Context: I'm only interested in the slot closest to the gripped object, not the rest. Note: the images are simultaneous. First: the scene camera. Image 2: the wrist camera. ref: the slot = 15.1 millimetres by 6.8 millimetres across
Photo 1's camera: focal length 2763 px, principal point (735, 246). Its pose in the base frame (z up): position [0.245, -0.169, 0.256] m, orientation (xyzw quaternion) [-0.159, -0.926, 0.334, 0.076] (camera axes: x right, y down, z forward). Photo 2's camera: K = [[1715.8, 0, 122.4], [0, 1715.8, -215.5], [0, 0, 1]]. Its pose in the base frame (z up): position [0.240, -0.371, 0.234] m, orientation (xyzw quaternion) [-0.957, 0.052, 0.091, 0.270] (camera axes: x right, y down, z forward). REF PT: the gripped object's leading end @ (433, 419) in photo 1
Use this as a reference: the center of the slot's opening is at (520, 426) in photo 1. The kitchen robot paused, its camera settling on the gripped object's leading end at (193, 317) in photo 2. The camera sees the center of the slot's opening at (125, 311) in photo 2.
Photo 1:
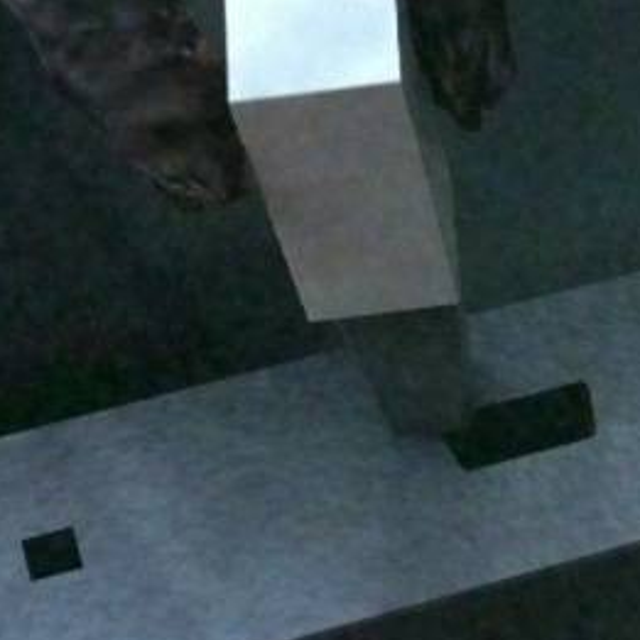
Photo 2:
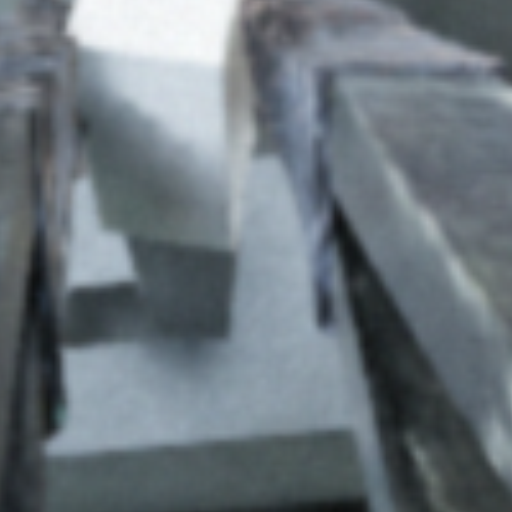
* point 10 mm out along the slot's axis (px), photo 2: (106, 288)
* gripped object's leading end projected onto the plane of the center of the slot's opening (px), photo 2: (196, 322)
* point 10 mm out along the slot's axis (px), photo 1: (518, 363)
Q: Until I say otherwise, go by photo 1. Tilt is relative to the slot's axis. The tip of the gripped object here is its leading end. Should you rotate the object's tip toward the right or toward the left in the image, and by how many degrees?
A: Toward the left, 5°
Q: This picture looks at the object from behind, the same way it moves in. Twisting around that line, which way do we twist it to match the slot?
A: Counterclockwise.
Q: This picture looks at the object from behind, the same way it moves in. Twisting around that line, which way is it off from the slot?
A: Clockwise.
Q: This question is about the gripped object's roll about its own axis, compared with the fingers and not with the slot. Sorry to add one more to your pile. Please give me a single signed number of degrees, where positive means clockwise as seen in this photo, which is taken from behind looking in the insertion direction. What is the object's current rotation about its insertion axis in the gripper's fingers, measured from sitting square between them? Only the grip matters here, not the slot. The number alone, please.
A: 15
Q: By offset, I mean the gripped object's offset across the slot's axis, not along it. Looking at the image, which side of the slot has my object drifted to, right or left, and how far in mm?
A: Left, 8 mm
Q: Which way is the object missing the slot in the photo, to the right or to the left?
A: It's missing it to the left.
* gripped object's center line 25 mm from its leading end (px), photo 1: (393, 292)
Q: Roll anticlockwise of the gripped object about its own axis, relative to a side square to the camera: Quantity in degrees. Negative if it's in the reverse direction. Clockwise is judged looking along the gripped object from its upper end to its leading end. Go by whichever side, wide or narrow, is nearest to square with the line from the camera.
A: -11
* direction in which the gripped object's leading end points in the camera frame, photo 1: [0.04, 0.50, 0.87]
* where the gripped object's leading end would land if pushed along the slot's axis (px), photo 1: (434, 432)
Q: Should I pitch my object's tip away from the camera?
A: No.
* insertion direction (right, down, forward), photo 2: [0.20, 0.51, 0.84]
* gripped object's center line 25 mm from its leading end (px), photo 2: (181, 216)
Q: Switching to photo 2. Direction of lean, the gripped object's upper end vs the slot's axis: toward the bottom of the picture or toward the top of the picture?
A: up
